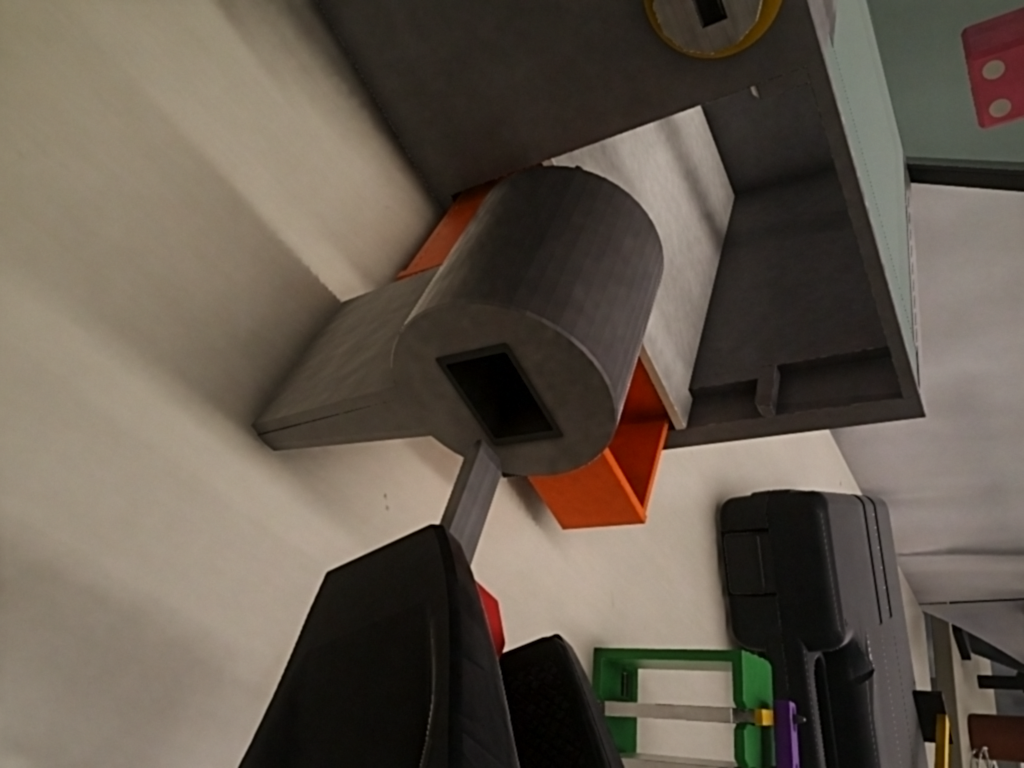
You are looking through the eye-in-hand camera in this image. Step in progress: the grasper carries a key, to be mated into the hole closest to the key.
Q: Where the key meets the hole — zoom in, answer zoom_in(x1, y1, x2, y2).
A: zoom_in(360, 250, 670, 560)
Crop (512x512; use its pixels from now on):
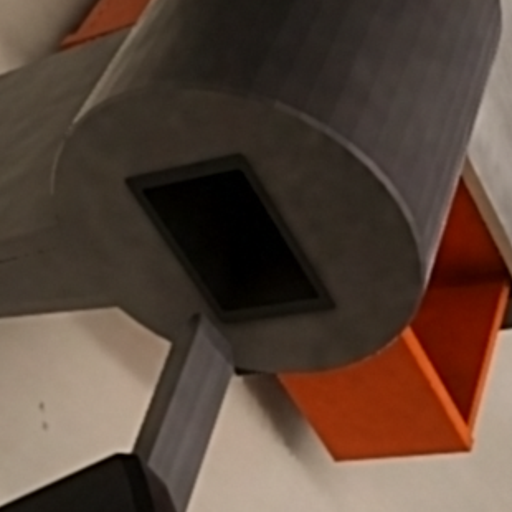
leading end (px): (213, 328)
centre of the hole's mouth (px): (231, 244)
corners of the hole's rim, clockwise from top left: (140, 189), (240, 168), (320, 297), (223, 312)
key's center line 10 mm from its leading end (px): (186, 404)
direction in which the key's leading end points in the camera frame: [0.27, -0.75, 0.60]
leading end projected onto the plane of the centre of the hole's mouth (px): (246, 253)
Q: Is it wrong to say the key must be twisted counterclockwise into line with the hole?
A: Yes
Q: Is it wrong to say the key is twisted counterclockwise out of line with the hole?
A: No
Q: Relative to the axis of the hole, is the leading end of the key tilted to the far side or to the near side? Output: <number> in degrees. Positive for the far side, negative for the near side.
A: -5.5
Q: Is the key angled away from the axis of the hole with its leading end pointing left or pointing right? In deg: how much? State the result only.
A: 3.8° left
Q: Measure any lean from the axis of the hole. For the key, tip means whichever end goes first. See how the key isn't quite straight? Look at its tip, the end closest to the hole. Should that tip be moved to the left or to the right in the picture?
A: Right
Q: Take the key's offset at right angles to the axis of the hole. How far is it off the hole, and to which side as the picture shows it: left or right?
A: 2.1 mm to the right
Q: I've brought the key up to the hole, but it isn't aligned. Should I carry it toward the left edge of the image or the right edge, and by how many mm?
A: The left edge, 2.1 mm
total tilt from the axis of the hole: 6.7°
